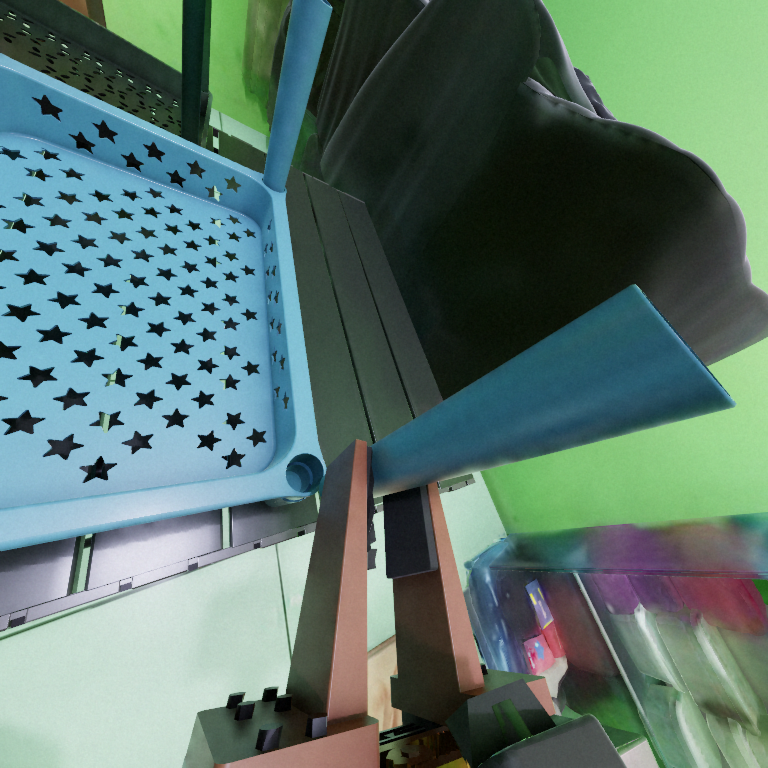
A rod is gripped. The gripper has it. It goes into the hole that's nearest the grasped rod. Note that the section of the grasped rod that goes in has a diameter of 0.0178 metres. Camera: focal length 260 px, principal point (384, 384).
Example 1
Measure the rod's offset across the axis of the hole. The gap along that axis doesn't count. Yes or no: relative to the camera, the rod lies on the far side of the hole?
Yes

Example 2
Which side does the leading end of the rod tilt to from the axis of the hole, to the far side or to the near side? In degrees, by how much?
Near side, 0.5°

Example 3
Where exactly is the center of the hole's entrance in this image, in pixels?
(305, 472)

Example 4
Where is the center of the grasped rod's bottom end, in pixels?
(334, 488)

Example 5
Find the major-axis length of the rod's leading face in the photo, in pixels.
37 px

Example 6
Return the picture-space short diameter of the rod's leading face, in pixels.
32 px

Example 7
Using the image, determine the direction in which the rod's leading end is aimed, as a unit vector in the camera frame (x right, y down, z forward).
[-0.53, 0.46, 0.71]

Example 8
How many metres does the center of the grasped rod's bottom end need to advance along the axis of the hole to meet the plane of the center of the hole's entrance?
0.005 m

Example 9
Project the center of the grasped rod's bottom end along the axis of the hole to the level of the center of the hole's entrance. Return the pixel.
(331, 490)

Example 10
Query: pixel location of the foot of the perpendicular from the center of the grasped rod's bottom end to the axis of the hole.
(308, 470)

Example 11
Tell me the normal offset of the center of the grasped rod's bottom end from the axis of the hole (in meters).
0.016 m
